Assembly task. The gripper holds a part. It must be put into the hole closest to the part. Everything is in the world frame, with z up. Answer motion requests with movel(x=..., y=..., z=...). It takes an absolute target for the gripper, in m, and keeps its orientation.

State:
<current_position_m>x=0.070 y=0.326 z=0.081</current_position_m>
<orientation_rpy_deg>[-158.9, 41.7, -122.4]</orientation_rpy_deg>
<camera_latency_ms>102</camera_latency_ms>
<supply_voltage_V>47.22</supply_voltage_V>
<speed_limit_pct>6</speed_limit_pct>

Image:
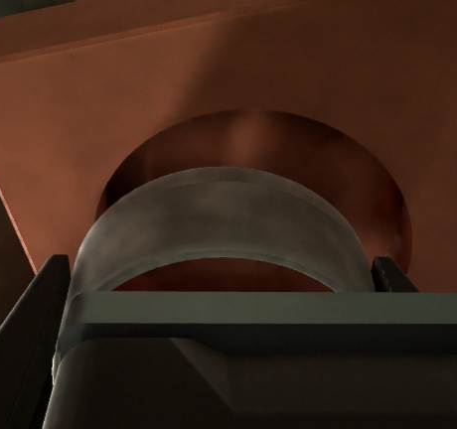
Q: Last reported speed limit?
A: 6%
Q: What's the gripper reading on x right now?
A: 0.070
